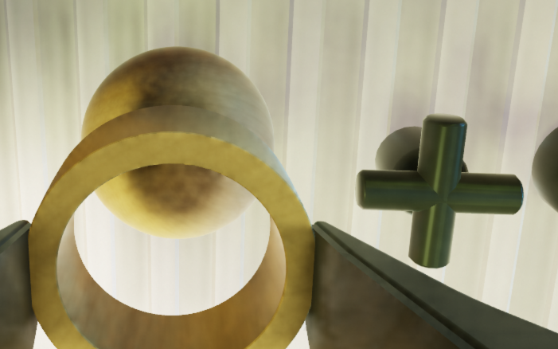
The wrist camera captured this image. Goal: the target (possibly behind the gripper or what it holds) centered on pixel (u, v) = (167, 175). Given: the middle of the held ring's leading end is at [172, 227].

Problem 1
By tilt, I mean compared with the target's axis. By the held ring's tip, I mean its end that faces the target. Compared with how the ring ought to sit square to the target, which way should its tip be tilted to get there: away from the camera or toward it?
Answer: Toward it

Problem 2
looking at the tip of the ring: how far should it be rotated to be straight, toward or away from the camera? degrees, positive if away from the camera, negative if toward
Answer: -2°

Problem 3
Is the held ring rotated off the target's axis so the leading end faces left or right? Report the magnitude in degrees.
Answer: left, 5°

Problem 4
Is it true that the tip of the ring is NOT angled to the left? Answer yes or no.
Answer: no

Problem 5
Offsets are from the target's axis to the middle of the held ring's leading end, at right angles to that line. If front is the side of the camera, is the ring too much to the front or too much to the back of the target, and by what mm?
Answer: Too much to the back, 3.0 mm.

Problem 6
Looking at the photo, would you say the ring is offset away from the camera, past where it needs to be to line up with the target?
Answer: Yes
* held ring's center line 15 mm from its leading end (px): [171, 271]
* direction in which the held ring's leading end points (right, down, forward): [-0.01, -0.25, 0.97]

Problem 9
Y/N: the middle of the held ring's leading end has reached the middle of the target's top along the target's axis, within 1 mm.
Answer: no
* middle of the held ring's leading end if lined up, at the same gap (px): [157, 206]
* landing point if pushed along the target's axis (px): [179, 194]
